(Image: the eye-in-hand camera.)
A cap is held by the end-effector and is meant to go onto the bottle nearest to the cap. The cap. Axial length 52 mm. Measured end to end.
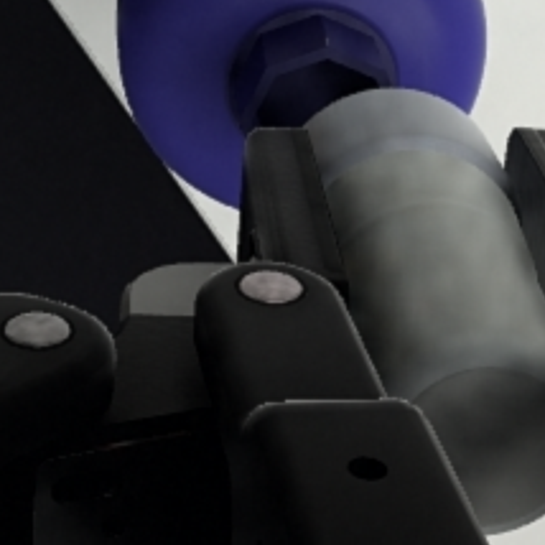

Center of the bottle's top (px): (322, 122)
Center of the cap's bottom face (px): (385, 191)
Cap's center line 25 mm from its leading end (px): (425, 296)

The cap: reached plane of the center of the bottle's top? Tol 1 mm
No
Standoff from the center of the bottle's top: 15 mm
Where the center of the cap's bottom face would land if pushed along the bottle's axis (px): (366, 132)

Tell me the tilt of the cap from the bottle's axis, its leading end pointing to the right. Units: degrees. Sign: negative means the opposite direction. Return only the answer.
-1

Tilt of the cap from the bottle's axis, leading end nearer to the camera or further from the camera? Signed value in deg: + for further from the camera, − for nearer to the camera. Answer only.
3

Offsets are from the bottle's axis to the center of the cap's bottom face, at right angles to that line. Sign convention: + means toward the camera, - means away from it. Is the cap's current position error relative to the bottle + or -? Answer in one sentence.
The error is -.
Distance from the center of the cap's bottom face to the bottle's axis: 6 mm
